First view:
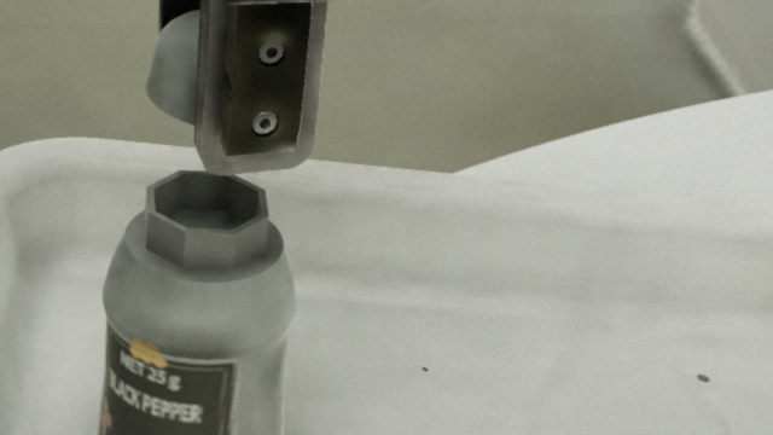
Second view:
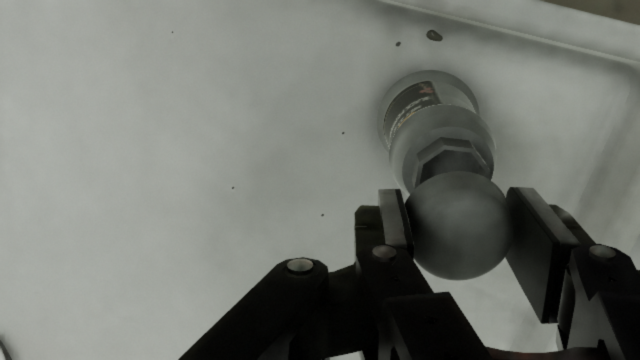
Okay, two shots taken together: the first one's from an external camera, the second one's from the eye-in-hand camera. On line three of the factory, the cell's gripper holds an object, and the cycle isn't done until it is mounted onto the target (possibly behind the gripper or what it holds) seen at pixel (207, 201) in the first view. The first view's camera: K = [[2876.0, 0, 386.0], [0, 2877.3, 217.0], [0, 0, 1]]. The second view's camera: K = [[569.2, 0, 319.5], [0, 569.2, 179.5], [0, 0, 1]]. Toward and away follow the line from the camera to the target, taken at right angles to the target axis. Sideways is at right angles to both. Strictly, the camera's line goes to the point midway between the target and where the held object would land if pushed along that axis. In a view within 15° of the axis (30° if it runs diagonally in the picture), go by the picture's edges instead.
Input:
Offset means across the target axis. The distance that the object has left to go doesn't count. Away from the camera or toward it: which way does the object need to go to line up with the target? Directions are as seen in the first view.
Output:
away

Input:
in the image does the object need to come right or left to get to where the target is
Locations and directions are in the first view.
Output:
left

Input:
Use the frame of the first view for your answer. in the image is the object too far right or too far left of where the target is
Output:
too far right

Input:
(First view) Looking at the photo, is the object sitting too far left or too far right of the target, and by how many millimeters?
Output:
Too far right, 2.4 mm

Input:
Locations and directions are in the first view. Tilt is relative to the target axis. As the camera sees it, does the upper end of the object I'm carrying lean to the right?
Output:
Yes
